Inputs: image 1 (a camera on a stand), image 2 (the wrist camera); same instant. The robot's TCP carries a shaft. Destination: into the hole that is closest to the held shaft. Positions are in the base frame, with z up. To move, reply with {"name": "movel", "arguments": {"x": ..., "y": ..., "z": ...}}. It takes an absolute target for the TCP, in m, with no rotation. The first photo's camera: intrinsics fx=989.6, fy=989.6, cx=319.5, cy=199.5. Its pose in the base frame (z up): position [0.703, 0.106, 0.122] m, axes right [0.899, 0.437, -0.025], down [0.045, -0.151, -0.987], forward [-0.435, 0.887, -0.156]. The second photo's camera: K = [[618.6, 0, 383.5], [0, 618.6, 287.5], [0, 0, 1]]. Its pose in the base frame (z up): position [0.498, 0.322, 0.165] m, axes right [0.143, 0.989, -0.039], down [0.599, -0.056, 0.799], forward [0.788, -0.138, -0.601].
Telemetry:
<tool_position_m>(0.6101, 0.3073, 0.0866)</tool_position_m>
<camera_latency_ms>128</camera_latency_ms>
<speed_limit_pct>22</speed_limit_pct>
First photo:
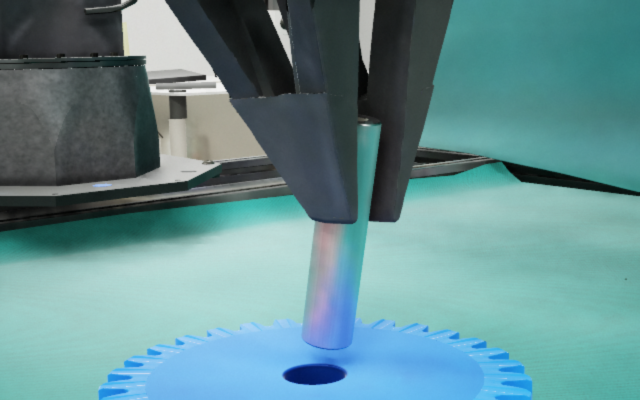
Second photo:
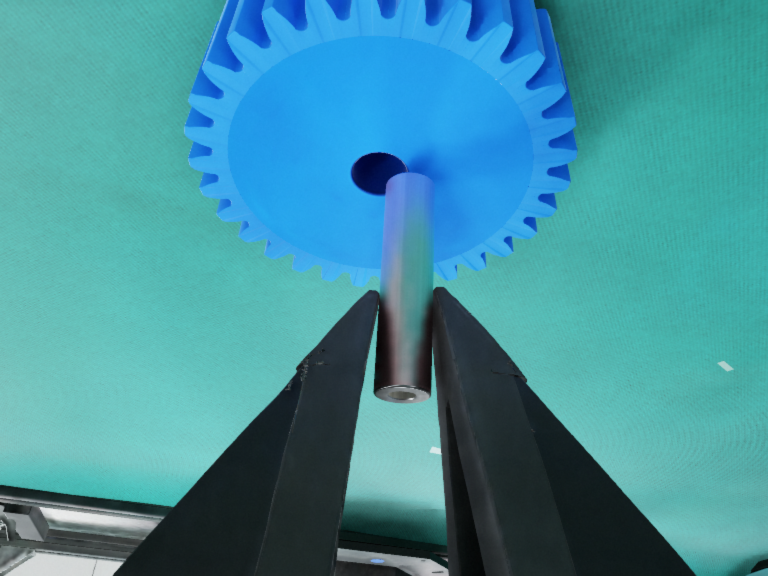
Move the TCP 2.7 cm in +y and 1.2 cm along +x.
{"name": "movel", "arguments": {"x": 0.6221, "y": 0.3343, "z": 0.0866}}
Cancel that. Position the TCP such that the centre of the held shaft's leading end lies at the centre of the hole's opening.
{"name": "movel", "arguments": {"x": 0.6108, "y": 0.2993, "z": 0.0809}}
